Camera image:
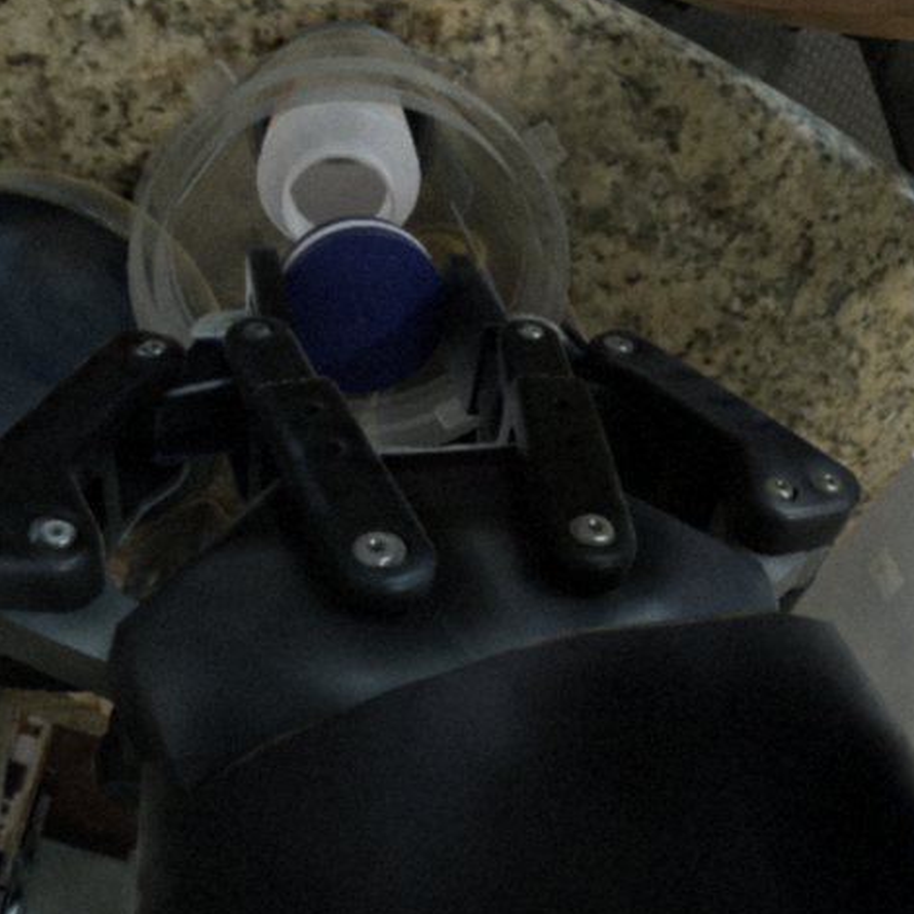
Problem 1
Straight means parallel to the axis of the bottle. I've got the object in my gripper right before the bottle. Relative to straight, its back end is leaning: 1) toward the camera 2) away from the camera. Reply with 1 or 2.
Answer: 1

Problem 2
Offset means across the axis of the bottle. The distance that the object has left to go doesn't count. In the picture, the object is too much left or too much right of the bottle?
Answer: Too much right

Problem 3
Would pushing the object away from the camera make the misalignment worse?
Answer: Yes

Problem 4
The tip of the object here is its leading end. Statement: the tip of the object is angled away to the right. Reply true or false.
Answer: false
